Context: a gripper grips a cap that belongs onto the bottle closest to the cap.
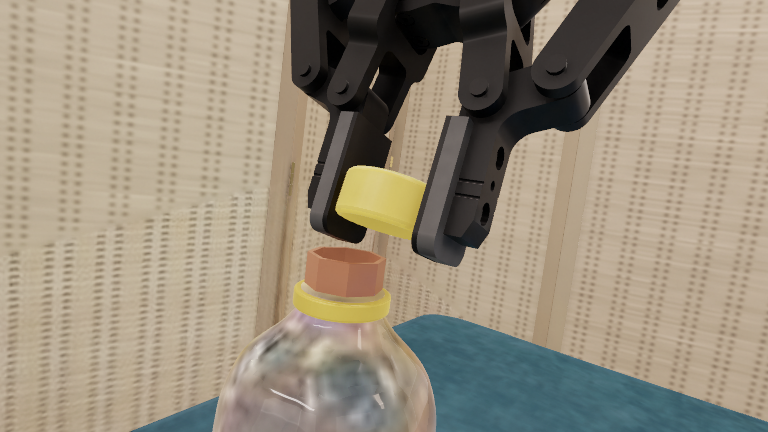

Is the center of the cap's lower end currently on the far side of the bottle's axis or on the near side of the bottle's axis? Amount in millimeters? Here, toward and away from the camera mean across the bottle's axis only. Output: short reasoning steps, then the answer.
Bottom at (382, 227), bottle at (347, 254)
Gap along the axis ≈ 10.6 mm
Pushed straight on, it lands at (377, 263)
Its miss has a component of 4.8 px to the near side
Scale that way ≈ 0.71 px/mm
Offset = 4.8 / 0.71 = 6.8 mm
Answer: 6.8 mm to the near side

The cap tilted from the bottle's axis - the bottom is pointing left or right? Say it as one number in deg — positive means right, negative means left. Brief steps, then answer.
Bottom at (382, 227)
10 mm back along its center line: (392, 195)
If it were straight, that would be at (386, 193)
The difference has a component of 6.4 px right
At about 3.44 px/mm, that's 6.4 / 3.44 = 1.9 mm
Its tail end leans asin(1.9 / 10) = 11° that way, so its bottom points left
Answer: -11

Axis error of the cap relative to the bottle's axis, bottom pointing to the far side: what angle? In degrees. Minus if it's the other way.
-15
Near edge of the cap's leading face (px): (387, 221)
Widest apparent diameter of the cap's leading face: 101 px
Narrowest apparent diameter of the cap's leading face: 13 px
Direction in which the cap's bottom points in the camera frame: [-0.30, 0.94, -0.15]
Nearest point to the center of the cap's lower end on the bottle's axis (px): (351, 220)
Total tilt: 18 deg
